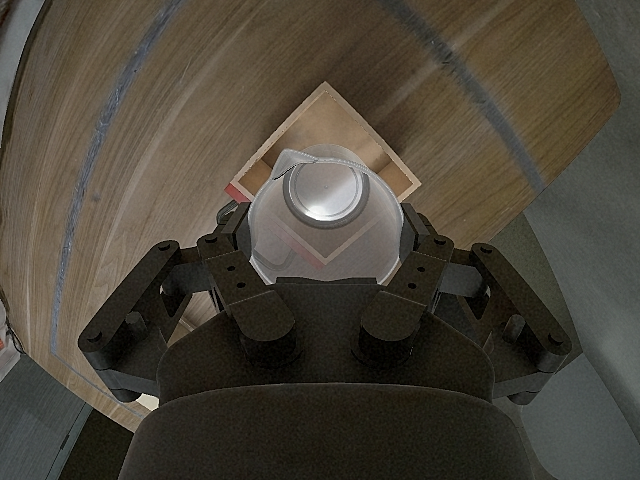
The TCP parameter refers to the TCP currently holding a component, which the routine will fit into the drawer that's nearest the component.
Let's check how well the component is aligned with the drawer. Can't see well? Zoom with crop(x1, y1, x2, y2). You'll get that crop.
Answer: crop(140, 40, 470, 370)
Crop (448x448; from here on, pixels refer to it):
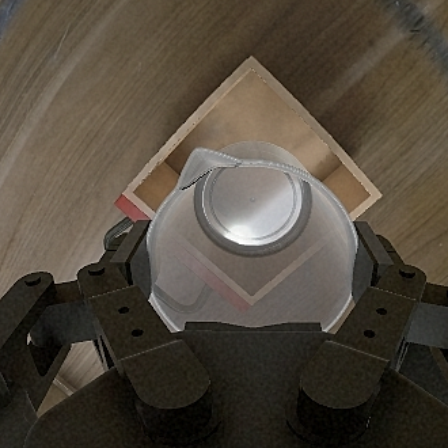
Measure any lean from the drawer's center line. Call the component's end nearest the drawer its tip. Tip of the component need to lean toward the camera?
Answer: Yes
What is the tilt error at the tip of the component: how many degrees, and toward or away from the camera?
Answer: 3° away from the camera
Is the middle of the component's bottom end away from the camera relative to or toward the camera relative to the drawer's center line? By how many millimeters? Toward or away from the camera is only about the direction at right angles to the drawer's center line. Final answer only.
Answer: 1.1 mm away
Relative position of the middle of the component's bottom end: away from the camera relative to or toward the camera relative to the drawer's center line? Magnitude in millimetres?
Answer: 1.1 mm away
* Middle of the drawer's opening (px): [251, 191]
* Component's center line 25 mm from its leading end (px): [252, 211]
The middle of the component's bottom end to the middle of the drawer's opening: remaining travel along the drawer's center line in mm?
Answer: Unclear at this size: about 0 to 21 mm. A closer look would settle it.
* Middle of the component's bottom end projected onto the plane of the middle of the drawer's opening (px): [253, 193]
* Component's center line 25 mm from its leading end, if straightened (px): [252, 214]
